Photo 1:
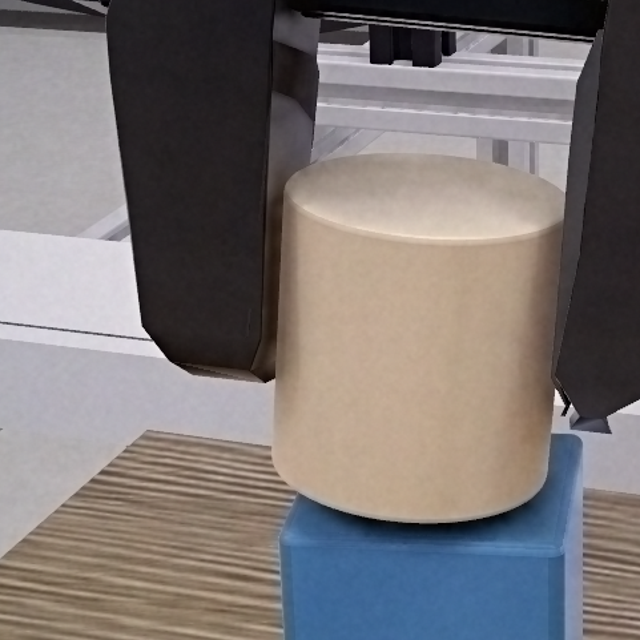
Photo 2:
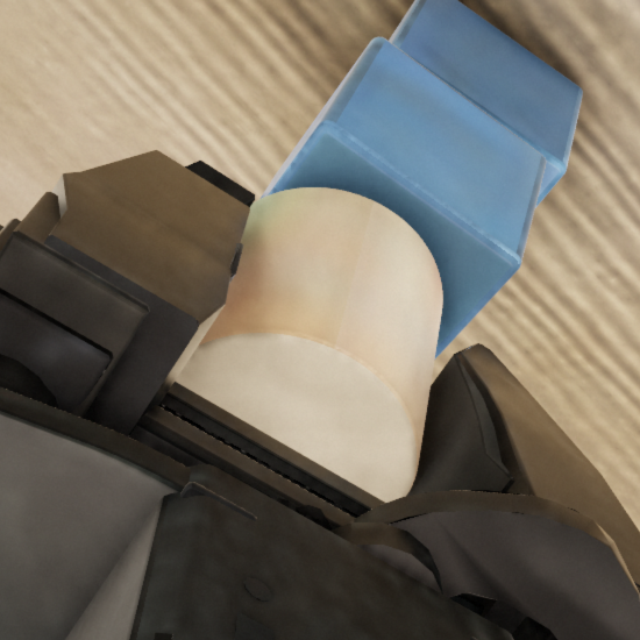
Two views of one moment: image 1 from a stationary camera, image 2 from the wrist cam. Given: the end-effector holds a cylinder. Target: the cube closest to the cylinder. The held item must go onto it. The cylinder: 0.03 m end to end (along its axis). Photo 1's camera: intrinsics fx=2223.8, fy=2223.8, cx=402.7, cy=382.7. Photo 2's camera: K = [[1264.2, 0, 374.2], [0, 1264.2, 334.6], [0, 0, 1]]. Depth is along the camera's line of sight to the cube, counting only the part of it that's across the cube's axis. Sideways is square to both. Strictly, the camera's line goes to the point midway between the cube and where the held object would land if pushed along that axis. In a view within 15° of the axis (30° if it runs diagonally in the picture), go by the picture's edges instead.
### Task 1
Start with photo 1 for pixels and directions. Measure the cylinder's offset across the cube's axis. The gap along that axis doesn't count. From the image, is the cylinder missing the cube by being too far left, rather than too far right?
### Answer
Yes

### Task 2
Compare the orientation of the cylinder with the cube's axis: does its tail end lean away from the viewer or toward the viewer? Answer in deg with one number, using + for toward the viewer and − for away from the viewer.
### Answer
-0.8

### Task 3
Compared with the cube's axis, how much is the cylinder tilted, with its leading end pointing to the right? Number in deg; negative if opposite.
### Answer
-5.4

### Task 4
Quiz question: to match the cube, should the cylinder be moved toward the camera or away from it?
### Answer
Away from it

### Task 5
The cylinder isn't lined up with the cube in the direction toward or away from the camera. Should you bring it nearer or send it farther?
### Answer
Farther

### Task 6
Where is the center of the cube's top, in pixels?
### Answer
(436, 480)

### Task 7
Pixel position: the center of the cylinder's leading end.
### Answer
(409, 465)

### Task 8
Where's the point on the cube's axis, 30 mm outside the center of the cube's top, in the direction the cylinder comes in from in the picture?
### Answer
(429, 211)

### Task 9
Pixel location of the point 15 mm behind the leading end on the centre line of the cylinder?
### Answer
(418, 331)

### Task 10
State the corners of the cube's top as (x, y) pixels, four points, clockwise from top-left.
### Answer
(323, 421), (585, 430), (564, 548), (272, 536)

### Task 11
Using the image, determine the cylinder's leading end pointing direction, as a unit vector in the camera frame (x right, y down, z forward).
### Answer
[-0.06, 0.93, 0.37]

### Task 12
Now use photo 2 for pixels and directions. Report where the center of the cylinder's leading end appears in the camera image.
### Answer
(325, 290)

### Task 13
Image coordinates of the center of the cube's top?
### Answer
(359, 273)

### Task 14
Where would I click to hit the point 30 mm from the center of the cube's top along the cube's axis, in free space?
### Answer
(293, 418)

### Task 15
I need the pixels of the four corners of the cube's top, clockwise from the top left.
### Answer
(323, 117), (526, 265), (392, 409), (204, 280)

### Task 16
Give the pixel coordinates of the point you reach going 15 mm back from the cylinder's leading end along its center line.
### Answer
(303, 362)

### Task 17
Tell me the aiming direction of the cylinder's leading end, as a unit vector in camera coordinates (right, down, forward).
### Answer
[0.13, -0.57, 0.81]

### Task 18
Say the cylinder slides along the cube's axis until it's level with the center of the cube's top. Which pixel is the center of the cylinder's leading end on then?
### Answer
(331, 277)

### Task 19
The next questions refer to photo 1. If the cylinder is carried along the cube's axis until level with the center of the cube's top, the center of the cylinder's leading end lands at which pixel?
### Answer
(410, 491)
